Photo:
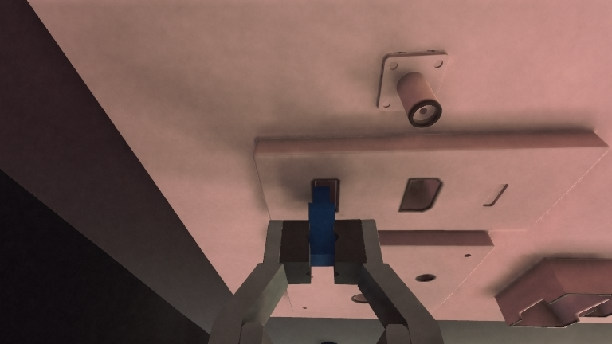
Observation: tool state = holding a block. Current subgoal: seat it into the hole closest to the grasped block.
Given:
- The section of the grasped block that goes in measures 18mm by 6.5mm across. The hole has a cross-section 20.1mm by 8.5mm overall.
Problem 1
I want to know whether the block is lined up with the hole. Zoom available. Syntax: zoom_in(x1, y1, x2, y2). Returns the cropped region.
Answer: zoom_in(270, 180, 390, 300)
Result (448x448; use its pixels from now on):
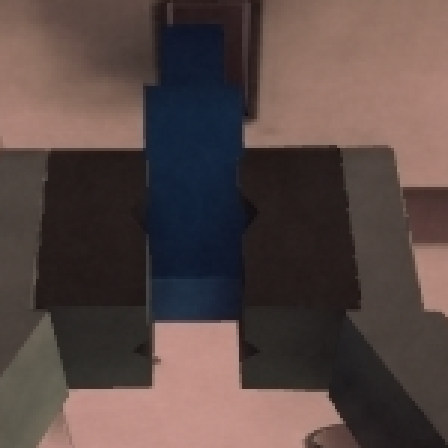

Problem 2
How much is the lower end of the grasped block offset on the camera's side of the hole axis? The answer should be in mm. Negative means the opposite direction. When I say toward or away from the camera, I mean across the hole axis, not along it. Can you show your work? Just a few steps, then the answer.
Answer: Leading end at (193, 75), hole at (209, 63)
Gap along the axis ≈ 0.2 mm
Pushed straight in, it lands at (193, 74)
Its miss has a component of 10.2 px away from the camera
Scale that way ≈ 5.6 px/mm
Offset = 10.2 / 5.6 = 1.8 mm
So: -1.8

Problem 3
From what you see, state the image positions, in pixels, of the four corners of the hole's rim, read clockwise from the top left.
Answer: (166, 3), (251, 1), (247, 116), (172, 117)

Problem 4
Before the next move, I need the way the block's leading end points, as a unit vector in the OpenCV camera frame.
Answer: [0.02, -0.74, 0.67]

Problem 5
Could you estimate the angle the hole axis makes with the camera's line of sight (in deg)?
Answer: 52

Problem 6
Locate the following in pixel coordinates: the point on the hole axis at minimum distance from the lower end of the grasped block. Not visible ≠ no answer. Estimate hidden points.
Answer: (209, 65)
